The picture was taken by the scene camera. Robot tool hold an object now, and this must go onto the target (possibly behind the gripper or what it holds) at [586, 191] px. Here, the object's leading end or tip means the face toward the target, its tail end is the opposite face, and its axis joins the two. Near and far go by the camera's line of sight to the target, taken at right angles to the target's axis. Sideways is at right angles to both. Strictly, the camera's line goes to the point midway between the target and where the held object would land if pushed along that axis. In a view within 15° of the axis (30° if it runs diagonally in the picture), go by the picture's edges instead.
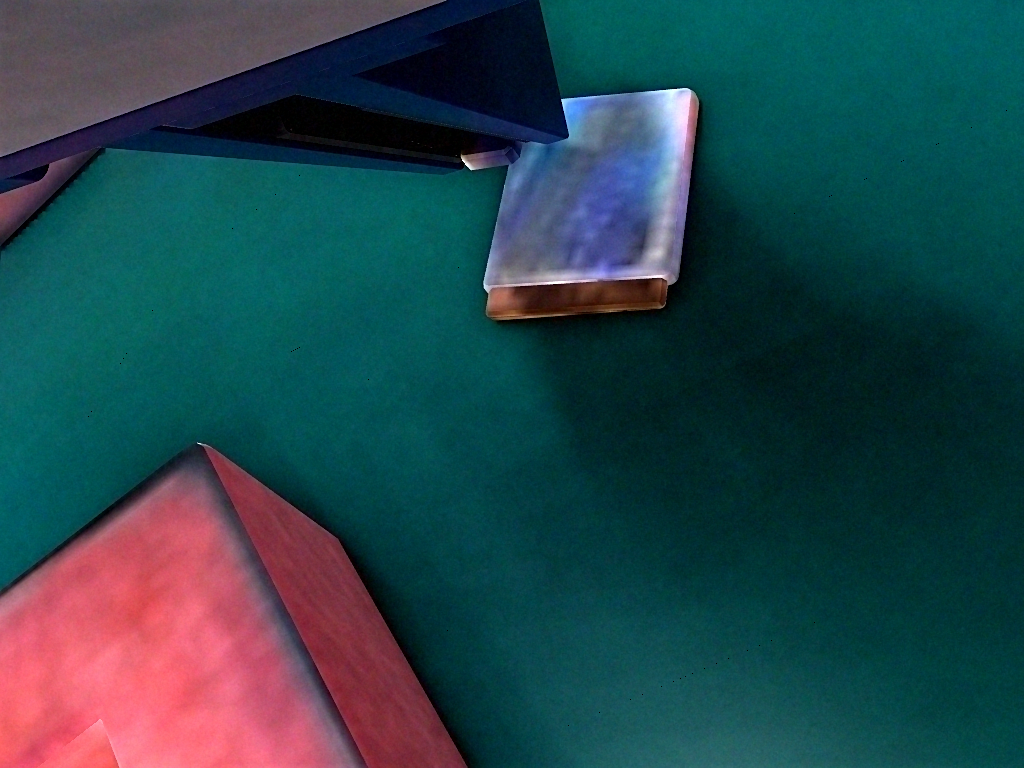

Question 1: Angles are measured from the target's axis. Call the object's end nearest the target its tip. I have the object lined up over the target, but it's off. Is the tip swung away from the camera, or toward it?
Toward the camera.
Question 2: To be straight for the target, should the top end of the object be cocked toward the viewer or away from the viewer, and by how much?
Toward the viewer, 3°
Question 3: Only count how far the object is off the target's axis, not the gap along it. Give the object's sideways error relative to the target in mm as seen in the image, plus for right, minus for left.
-5.5 mm
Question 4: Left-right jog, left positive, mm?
-5.5 mm
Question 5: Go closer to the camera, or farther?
Closer.
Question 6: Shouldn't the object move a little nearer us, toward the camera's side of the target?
Yes
